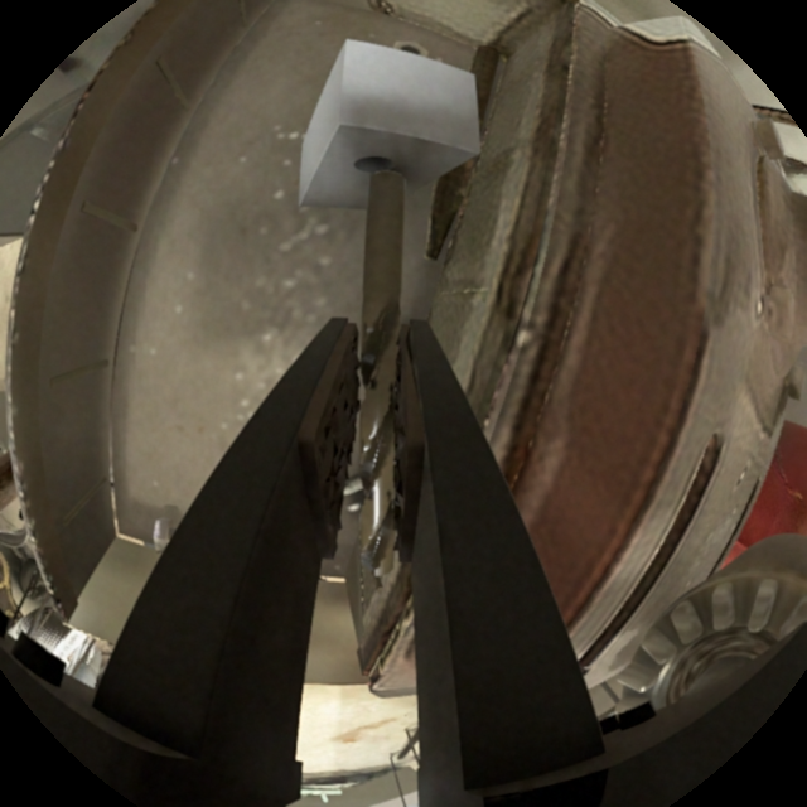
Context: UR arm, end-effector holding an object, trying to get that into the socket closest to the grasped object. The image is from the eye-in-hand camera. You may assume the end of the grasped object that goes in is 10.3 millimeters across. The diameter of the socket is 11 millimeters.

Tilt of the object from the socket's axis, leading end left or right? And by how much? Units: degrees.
Right, 2 deg
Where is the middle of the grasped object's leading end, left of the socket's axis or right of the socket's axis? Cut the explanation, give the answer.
Right
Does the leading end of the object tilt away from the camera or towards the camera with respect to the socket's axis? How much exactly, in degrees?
Away, 7 deg
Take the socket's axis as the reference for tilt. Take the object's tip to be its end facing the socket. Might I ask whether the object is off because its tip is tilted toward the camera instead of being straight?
No
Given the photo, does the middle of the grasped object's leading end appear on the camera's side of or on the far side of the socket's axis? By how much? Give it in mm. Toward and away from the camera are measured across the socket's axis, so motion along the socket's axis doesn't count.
Far side, 5.4 mm
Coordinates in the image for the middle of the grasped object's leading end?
(387, 178)
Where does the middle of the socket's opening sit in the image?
(374, 164)
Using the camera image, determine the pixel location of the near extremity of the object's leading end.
(387, 169)
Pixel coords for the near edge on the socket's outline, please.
(374, 156)
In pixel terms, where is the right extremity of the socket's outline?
(395, 164)
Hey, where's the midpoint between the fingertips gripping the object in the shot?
(377, 370)
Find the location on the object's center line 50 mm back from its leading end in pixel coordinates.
(379, 350)
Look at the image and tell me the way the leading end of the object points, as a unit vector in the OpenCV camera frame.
[0.03, -0.99, -0.15]
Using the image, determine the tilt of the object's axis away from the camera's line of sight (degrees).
60 deg
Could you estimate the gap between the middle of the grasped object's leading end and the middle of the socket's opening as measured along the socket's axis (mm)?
1.9 mm
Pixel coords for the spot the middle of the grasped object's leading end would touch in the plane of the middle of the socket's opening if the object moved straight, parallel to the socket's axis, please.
(387, 172)
